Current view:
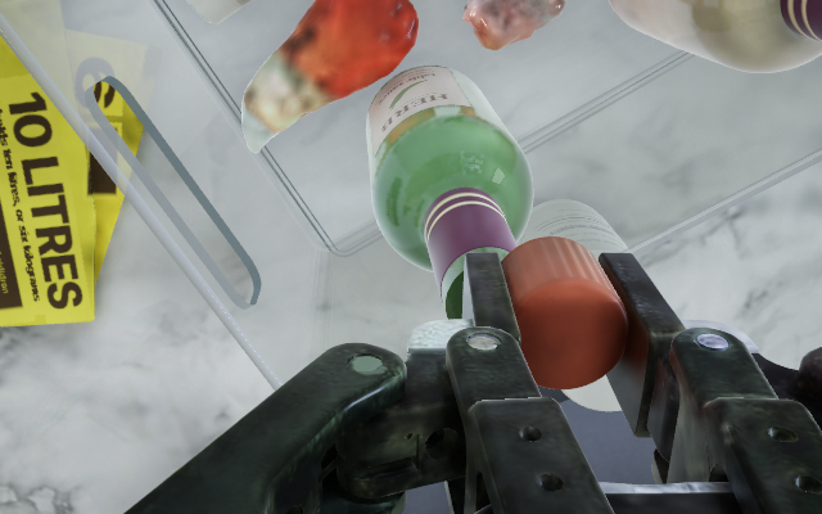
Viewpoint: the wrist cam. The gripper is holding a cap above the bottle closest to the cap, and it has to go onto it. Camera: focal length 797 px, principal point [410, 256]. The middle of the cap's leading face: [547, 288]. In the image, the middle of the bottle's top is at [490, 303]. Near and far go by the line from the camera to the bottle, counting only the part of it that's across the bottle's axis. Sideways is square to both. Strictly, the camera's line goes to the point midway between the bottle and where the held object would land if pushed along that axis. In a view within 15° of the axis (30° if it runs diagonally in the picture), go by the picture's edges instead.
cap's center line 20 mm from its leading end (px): [565, 333]
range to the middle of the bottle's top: 17.9 cm
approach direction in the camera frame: [-0.06, -0.39, 0.92]
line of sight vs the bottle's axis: 28°
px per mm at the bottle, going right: 4.5
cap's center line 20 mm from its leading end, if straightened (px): [571, 334]
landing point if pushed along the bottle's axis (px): [539, 272]
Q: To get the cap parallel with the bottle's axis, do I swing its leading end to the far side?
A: no
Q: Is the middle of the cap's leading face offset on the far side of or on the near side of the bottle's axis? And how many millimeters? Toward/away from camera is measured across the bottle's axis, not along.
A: near side, 2.3 mm
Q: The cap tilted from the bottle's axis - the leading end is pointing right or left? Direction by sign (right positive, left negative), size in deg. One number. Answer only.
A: +3
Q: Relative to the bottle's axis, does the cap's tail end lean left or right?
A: left
